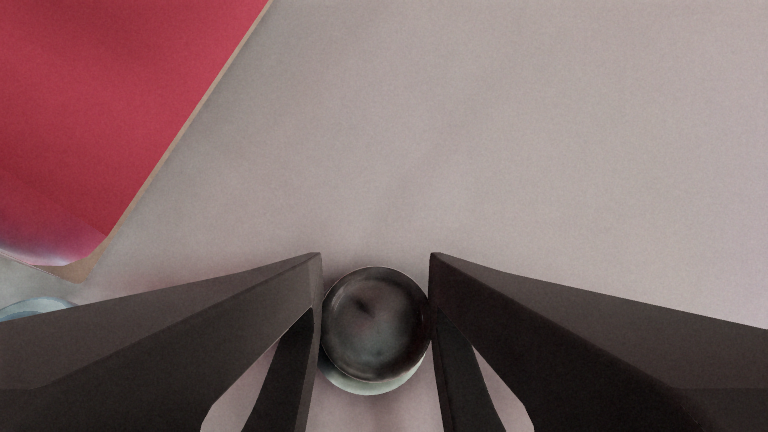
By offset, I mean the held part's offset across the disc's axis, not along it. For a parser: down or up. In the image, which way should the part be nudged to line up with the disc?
down
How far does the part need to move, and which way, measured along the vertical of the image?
0.8 mm toward the bottom
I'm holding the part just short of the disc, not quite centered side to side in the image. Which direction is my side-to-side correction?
Leftward.
